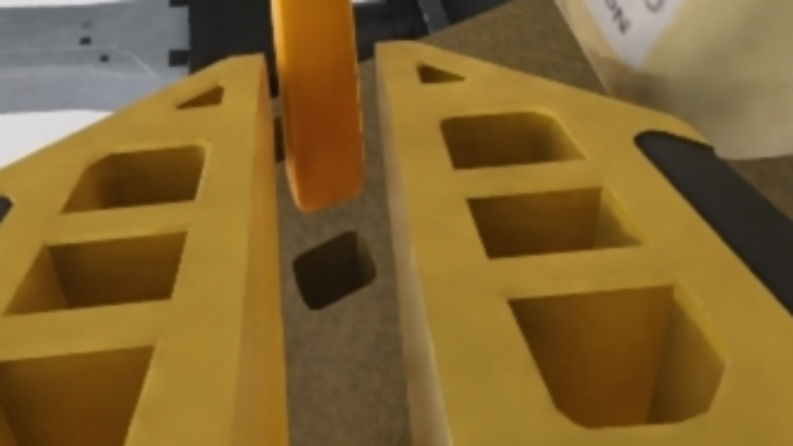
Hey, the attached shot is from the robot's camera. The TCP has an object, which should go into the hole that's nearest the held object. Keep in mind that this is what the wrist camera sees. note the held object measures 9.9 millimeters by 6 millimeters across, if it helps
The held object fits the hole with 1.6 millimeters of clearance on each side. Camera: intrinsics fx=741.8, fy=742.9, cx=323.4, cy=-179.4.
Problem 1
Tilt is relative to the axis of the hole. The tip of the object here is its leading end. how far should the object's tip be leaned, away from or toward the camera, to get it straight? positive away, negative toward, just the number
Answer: +3°
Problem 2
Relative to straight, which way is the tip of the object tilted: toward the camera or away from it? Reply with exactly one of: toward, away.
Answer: toward
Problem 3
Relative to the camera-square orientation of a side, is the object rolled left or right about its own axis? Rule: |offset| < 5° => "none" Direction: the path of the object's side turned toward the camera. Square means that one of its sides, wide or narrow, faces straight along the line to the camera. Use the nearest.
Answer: Right
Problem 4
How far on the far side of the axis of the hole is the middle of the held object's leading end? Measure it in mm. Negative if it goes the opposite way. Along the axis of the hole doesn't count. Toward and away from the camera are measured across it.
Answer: -6.4
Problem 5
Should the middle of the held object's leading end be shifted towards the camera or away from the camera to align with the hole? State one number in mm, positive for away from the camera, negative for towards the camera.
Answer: +6.4
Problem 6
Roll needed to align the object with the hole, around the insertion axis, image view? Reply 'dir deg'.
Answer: ccw 7
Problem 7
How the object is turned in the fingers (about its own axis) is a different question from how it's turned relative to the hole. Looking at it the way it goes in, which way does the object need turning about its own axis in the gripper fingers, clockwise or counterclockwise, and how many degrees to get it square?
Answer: 14° clockwise
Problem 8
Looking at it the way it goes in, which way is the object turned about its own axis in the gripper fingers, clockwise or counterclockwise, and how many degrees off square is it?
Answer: 14° counterclockwise
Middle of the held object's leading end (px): (327, 187)
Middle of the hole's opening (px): (334, 269)
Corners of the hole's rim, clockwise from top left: (287, 260), (357, 226), (382, 277), (308, 315)
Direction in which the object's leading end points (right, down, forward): [0.06, 0.86, 0.50]
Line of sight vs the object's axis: 34°
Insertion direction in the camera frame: [0.05, 0.84, 0.55]
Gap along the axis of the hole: 34.5 mm
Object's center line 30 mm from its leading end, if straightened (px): (313, 34)
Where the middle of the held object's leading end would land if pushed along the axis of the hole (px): (338, 311)
